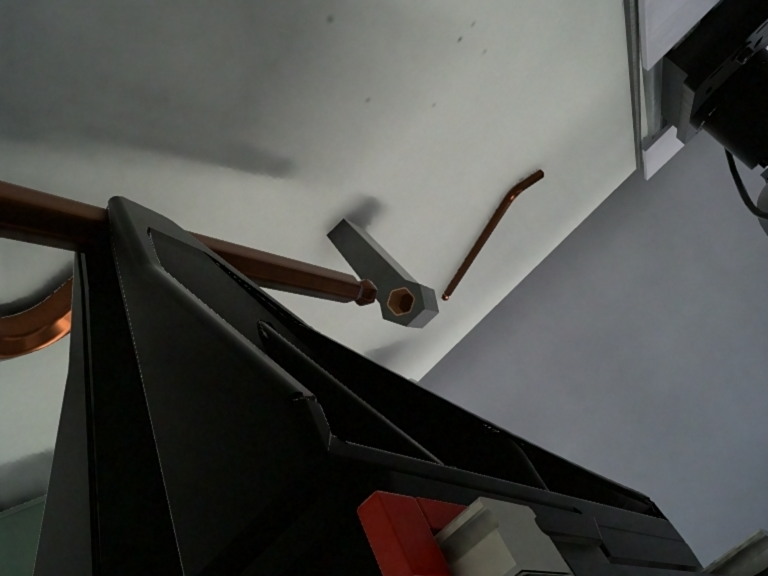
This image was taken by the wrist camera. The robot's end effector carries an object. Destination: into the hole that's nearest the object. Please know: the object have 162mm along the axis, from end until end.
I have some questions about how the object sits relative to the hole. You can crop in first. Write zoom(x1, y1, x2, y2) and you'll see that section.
zoom(280, 230, 450, 400)
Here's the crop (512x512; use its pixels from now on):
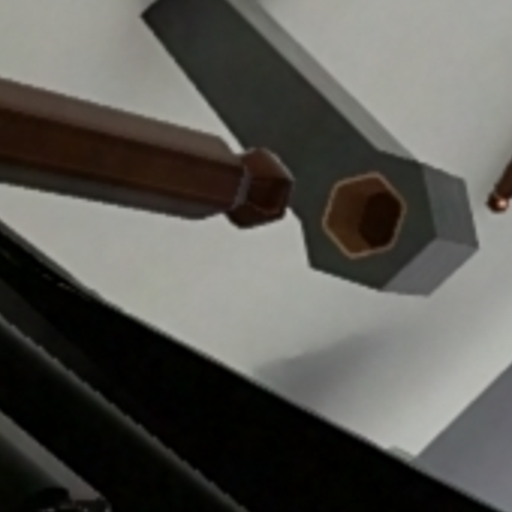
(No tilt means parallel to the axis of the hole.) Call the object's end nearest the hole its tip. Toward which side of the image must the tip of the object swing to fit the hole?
Left
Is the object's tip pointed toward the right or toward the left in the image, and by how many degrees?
Toward the right, 13°
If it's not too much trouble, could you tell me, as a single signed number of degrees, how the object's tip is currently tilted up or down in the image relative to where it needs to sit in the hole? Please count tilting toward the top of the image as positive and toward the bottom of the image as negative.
-3°
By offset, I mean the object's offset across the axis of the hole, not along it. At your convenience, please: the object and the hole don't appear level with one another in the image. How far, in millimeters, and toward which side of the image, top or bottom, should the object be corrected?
Toward the top, 1 mm
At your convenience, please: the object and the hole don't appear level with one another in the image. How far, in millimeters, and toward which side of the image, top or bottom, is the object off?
Toward the bottom, 1 mm
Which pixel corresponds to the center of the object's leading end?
[272, 193]
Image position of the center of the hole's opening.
[364, 215]
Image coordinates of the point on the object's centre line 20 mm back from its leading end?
[167, 168]
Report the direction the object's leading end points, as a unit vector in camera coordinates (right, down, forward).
[0.48, 0.13, 0.87]
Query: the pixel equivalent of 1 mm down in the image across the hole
7.6
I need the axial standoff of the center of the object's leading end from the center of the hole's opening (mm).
50
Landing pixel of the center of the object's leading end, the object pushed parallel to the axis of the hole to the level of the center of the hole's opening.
[388, 222]
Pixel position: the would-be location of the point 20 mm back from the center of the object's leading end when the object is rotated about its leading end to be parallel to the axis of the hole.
[208, 177]
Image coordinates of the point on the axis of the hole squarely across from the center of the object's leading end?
[243, 184]
